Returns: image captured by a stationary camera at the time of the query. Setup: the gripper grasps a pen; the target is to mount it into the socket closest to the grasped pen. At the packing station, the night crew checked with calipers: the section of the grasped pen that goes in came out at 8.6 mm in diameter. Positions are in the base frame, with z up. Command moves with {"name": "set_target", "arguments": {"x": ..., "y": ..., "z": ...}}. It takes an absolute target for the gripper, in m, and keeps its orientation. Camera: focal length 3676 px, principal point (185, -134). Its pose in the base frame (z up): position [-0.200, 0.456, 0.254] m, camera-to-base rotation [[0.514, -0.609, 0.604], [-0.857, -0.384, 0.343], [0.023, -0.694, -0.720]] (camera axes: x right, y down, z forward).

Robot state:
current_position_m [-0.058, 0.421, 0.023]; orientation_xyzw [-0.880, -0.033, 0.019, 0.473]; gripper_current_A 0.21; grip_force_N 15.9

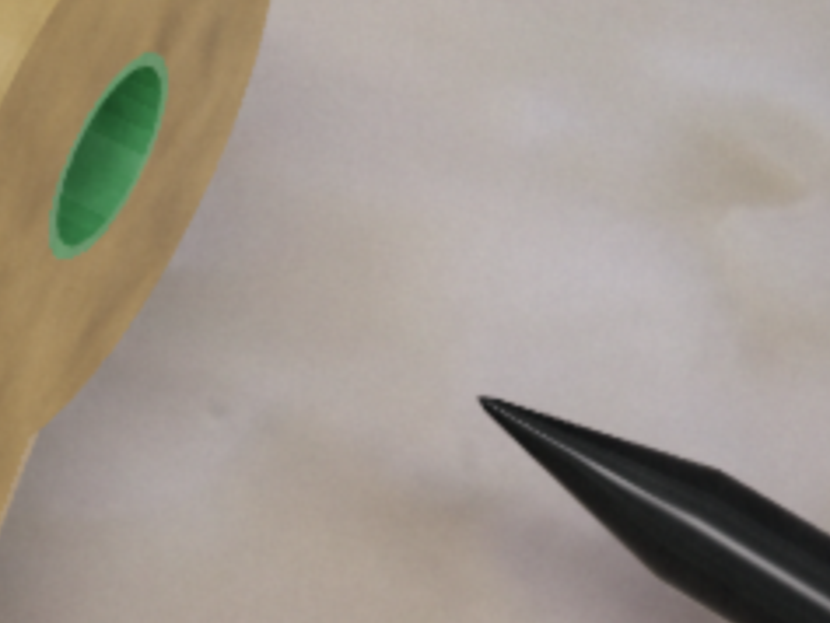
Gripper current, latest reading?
0.21 A

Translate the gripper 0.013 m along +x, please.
{"name": "set_target", "arguments": {"x": -0.045, "y": 0.421, "z": 0.023}}

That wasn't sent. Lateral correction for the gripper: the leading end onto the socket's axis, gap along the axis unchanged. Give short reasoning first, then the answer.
Now at [-0.058, 0.421, 0.023]
Move by [-0.001, 0.000, 0.008]
x: -0.058 - 0.001 = -0.059
y: 0.421 + 0.000 = 0.421
z: 0.023 + 0.008 = 0.031
Final answer: {"name": "set_target", "arguments": {"x": -0.059, "y": 0.421, "z": 0.031}}
